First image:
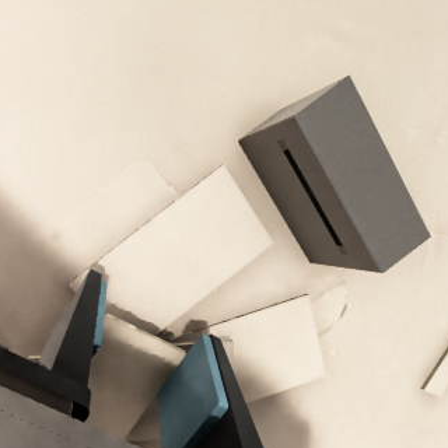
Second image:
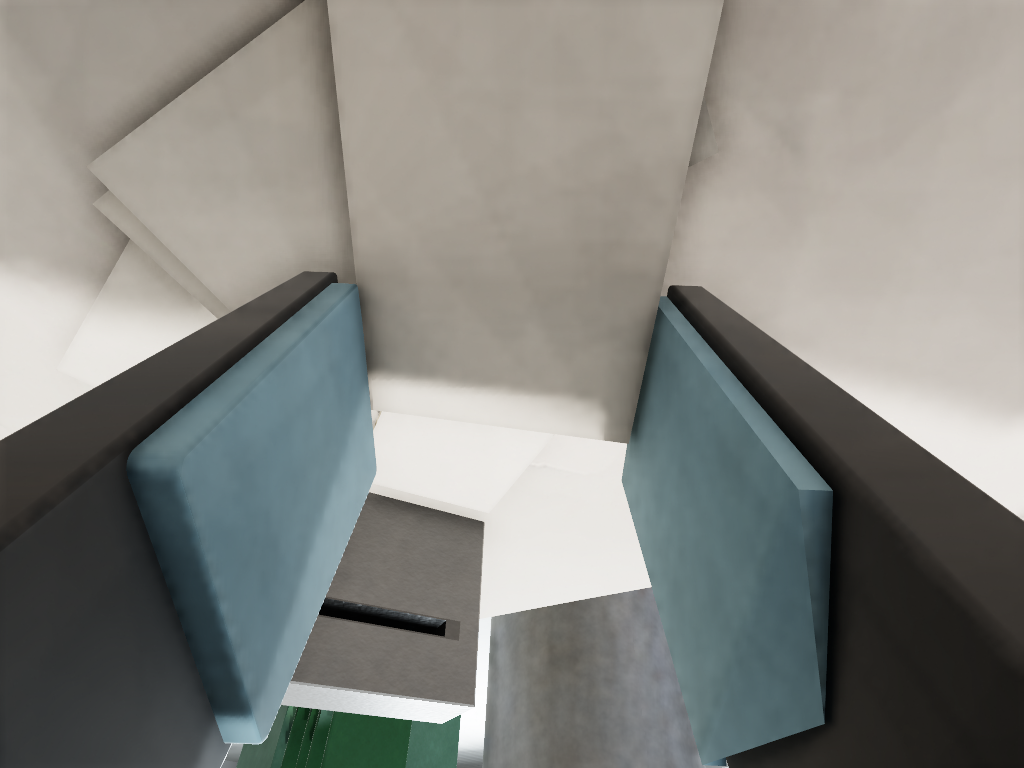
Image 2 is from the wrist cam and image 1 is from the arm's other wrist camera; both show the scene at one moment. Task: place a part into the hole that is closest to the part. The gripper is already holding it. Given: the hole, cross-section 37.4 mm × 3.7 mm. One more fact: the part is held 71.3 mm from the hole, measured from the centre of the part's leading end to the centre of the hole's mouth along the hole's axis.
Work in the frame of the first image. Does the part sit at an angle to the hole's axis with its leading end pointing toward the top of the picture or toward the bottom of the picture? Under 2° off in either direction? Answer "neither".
Up
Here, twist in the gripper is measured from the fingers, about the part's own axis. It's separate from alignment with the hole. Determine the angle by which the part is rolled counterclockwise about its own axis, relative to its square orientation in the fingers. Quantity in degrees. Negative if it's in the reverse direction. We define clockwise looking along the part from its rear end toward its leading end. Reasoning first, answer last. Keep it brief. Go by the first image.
Across its leading end, its midline runs from [95, 308] to [185, 352]
Square in the fingers, that would run from [95, 305] to [187, 355]
So it's rolled about 7° clockwise
So: -7
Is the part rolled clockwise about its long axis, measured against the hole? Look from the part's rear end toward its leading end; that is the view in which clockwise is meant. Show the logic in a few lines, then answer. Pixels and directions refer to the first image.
Across its leading end, its midline runs from [95, 308] to [185, 352]
Matched to the hole, that would run from [95, 304] to [187, 357]
So it's rolled about 12° clockwise
So: Yes
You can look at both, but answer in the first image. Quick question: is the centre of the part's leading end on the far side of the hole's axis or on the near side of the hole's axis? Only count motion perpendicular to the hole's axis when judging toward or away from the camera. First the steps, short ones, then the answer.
The first image: leading end at [142, 331], hole at [313, 199]
The second image: leading end at [497, 421], hole at [368, 614]
Let g be the gap along the axis, d the offset away from the first image's camera, and s the offset downward in the first image
s ≈ 1.2 mm
In the first image it looks 66.3 mm out along the axis: 0.91 g + 0.42 d = 66.3
In the second image it looks -3.7 mm across the axis (right is positive): -0.72 d - 0.69 s = -3.7
Solving: g = 71.0 mm, d = 4.0 mm
So: Far side
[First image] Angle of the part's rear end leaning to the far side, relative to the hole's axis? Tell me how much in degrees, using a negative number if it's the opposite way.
22
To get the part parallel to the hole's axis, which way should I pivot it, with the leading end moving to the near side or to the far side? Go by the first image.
Far side
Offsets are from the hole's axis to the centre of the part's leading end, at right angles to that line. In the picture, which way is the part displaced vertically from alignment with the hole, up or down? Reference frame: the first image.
Down
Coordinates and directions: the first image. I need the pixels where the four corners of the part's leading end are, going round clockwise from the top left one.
[94, 307], [185, 350], [186, 354], [95, 310]
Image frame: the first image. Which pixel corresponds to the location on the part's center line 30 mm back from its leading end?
[96, 398]
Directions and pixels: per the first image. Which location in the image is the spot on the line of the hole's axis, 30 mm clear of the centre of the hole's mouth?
[241, 252]
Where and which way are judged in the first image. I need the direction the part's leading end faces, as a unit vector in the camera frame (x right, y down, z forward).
[0.54, -0.78, -0.31]
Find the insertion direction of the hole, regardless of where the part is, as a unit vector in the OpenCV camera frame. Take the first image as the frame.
[0.80, -0.60, 0.06]
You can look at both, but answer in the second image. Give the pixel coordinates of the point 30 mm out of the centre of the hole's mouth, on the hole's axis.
[411, 563]
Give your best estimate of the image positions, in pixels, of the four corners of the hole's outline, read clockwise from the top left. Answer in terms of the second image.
[284, 590], [446, 620], [444, 636], [279, 607]
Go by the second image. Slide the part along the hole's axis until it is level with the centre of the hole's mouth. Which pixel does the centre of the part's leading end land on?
[361, 597]
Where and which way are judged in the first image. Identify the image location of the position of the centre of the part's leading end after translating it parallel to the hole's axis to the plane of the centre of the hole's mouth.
[311, 205]
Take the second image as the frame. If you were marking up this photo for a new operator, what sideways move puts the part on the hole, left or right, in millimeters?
Right, 2.1 mm
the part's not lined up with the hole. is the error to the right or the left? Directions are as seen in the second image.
to the left
